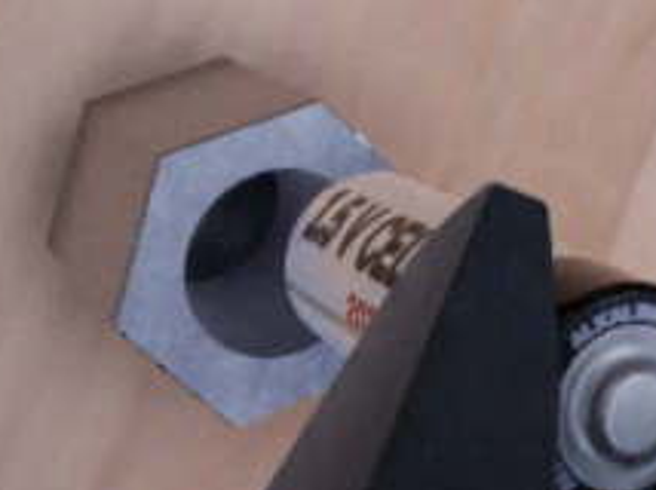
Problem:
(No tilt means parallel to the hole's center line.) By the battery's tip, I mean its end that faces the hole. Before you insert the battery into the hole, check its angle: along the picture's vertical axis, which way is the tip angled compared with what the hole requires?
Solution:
Down
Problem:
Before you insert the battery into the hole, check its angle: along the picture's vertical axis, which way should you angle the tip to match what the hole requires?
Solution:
Up
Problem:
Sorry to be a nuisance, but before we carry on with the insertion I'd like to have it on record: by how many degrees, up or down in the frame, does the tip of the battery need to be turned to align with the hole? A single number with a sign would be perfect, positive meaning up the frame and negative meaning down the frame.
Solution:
+2°
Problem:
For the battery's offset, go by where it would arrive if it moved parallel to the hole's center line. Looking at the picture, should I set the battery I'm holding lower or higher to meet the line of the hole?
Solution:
lower
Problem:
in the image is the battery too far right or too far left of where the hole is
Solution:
too far right
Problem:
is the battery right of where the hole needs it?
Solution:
yes
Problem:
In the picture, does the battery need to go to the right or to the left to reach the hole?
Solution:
It needs to go to the left.
